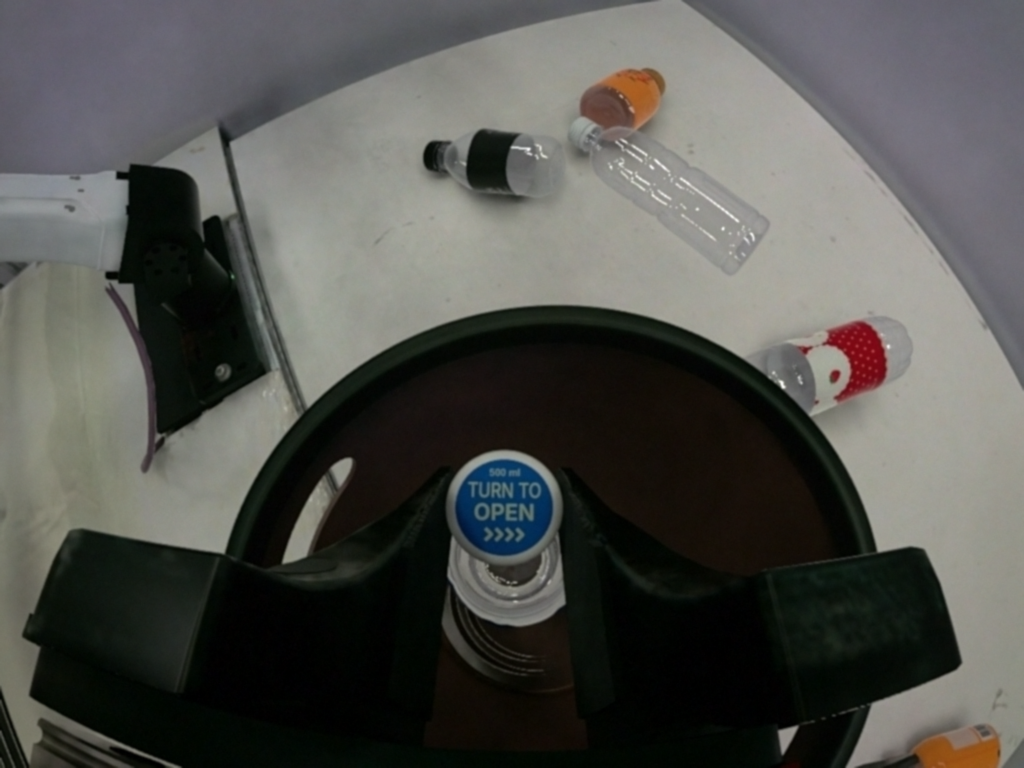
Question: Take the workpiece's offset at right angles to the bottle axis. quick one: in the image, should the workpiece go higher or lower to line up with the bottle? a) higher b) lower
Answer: b
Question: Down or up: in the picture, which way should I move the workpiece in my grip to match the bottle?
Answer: down
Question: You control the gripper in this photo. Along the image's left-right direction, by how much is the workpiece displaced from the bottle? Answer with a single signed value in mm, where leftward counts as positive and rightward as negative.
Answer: +1 mm
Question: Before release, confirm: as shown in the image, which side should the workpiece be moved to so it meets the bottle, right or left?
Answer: Right
